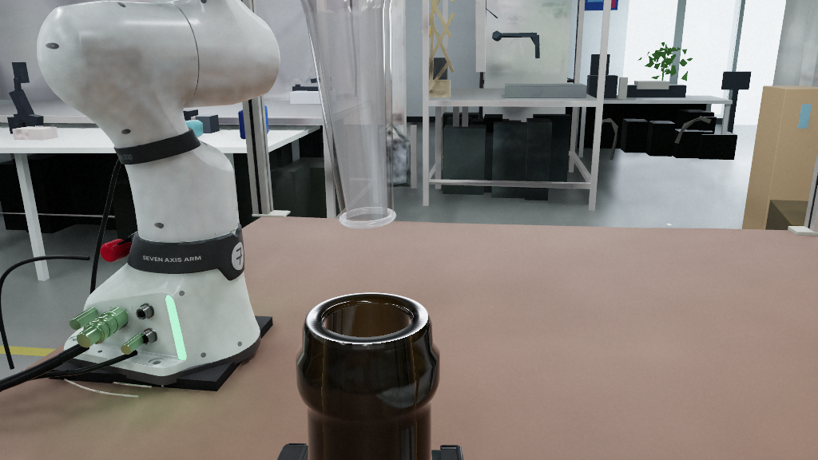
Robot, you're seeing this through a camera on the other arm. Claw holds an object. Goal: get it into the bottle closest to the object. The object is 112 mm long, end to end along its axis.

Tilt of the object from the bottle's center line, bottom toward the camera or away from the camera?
Away

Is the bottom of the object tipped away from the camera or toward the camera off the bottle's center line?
Away

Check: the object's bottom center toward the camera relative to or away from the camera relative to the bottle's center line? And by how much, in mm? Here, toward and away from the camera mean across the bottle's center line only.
0 mm

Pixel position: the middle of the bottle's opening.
(367, 316)

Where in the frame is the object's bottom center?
(367, 221)

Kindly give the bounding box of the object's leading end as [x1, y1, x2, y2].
[339, 212, 396, 230]

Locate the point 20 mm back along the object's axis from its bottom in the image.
(359, 128)

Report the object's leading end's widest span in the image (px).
58 px

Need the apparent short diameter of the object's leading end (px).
17 px

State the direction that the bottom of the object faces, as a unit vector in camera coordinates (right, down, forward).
[0.07, 0.95, 0.31]

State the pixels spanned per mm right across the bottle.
4.4

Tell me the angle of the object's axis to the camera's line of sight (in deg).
73°

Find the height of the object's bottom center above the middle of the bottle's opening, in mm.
22 mm

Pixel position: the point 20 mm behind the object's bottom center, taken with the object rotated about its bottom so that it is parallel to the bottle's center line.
(365, 127)

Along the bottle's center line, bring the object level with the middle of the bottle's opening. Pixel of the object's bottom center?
(370, 316)
